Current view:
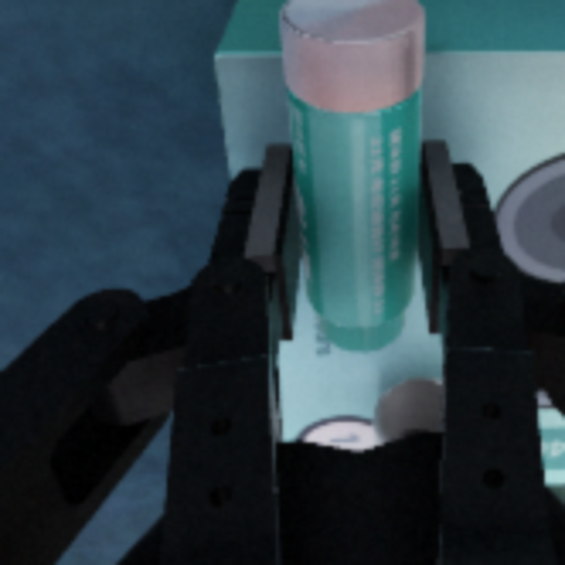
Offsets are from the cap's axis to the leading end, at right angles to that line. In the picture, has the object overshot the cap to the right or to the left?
It has overshot to the left.
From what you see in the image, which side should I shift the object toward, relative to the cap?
The right
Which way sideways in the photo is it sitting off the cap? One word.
left
